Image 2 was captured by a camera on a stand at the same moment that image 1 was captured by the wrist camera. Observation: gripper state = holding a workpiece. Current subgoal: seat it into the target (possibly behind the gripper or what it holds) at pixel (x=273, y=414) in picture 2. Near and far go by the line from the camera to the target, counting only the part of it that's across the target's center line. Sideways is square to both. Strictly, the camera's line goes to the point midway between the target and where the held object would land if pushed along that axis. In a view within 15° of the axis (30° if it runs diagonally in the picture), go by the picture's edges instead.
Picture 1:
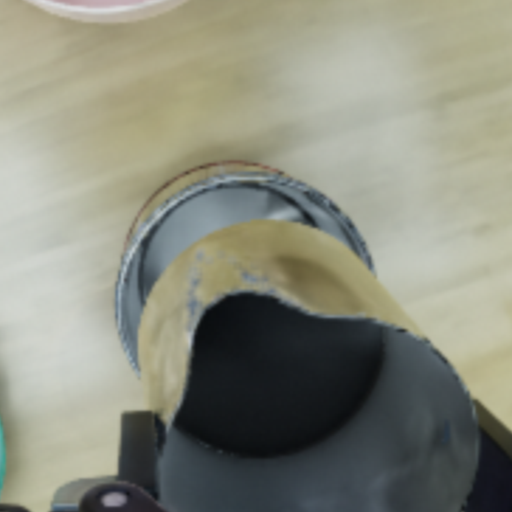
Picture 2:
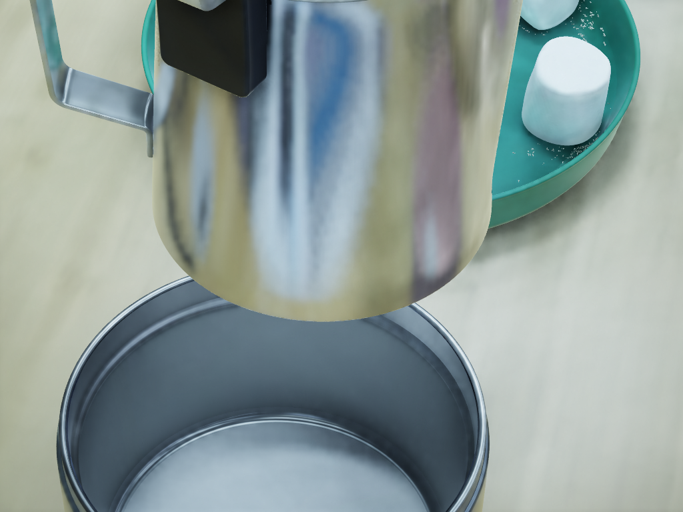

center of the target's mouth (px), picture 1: (250, 310)
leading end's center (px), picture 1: (265, 346)
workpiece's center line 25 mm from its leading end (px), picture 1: (278, 374)
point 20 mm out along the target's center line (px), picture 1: (257, 323)
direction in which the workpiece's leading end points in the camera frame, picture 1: [0.00, -0.30, 0.95]
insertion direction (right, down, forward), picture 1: [0.00, -0.30, 0.95]
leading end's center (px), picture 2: (322, 198)
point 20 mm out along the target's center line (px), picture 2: (272, 364)
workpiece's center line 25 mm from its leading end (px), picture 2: (323, 118)
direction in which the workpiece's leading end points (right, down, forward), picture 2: [-0.02, 0.70, 0.72]
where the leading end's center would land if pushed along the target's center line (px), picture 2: (319, 417)
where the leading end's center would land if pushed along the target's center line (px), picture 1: (237, 285)

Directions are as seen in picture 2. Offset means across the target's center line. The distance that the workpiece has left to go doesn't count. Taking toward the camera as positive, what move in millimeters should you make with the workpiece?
-1.0 mm

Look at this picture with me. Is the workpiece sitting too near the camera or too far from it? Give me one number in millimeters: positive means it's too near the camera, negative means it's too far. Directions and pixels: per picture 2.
+1.0 mm

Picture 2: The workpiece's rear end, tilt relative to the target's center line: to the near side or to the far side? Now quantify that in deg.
0.1 degrees to the far side

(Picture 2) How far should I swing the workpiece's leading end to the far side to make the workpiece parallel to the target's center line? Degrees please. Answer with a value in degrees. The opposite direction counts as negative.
0.1
